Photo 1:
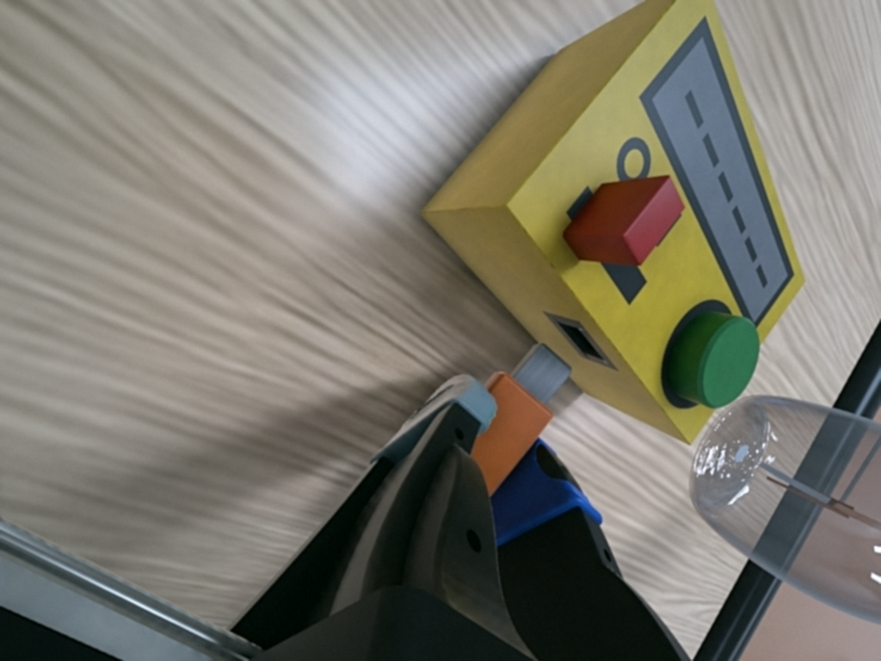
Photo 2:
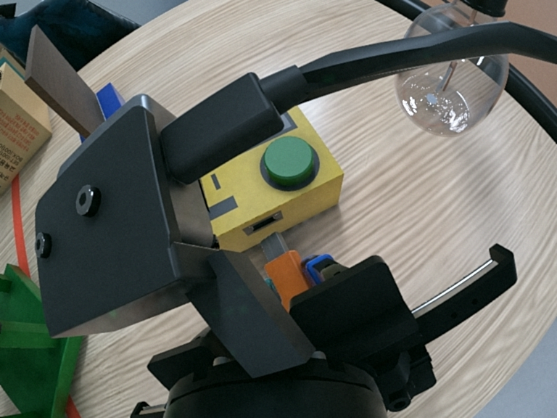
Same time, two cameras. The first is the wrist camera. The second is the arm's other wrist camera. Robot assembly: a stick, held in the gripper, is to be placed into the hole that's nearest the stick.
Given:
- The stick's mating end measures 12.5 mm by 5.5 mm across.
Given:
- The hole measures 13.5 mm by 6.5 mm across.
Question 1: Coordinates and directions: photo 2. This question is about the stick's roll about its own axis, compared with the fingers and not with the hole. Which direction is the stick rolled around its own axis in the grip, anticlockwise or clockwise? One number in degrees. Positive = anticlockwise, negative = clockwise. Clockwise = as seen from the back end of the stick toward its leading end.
14
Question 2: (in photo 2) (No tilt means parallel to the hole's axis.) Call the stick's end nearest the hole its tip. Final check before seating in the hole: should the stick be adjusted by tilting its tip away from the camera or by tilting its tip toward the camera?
It should be adjusted by tilting its tip 2° away from the camera.
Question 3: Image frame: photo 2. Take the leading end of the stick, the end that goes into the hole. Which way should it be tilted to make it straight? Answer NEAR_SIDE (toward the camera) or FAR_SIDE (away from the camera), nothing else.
FAR_SIDE
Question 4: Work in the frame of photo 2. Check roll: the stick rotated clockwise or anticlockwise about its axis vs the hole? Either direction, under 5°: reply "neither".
anticlockwise
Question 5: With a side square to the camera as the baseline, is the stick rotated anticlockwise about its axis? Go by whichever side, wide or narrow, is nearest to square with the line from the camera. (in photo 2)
yes
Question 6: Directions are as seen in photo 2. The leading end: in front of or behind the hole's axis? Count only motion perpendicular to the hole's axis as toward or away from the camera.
behind
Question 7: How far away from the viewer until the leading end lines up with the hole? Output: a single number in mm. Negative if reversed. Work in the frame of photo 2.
-4.2
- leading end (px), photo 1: [555, 355]
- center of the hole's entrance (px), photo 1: [580, 340]
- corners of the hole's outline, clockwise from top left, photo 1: [558, 322], [577, 328], [602, 358], [582, 351]
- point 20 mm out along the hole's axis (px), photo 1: [539, 395]
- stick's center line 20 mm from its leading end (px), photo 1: [513, 406]
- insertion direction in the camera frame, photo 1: [0.63, -0.77, 0.10]
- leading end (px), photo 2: [269, 236]
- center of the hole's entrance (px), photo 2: [263, 223]
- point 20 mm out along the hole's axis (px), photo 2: [278, 254]
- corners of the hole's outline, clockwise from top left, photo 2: [250, 227], [274, 215], [275, 220], [253, 231]
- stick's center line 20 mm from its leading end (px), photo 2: [284, 267]
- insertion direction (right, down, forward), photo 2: [-0.43, -0.83, 0.36]
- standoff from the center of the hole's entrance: 7.0 mm
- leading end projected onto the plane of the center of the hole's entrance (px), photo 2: [264, 226]
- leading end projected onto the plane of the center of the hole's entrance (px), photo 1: [569, 336]
